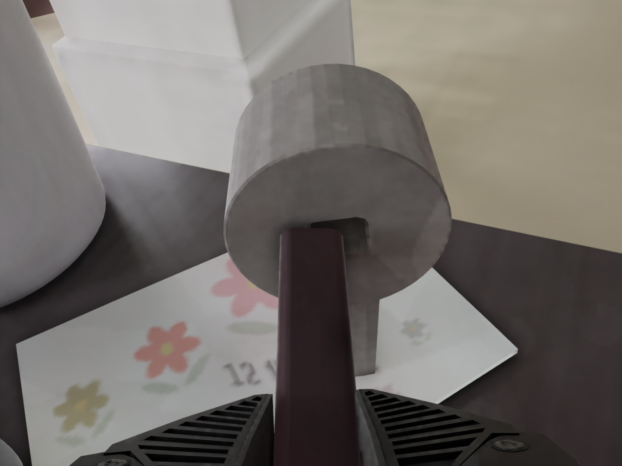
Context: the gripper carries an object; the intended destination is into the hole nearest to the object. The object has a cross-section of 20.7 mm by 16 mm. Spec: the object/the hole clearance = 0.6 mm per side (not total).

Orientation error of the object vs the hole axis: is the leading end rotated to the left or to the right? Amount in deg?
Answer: 1 deg right
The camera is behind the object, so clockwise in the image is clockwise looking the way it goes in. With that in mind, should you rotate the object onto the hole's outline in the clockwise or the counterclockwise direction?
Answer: Rotate it in the counterclockwise direction.
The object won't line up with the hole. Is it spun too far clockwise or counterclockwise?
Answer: It's spun 11° too far clockwise.
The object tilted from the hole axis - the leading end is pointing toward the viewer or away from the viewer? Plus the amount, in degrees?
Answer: 1 deg away
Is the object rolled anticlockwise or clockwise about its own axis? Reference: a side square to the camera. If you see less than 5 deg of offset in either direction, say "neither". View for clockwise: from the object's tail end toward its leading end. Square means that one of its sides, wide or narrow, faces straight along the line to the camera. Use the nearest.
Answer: neither
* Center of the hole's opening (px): x=337, y=238
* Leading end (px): x=310, y=245
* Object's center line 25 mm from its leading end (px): x=312, y=303
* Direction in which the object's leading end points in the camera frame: [-0.02, -0.69, 0.72]
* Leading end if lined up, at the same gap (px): x=338, y=243
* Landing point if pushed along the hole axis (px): x=310, y=240
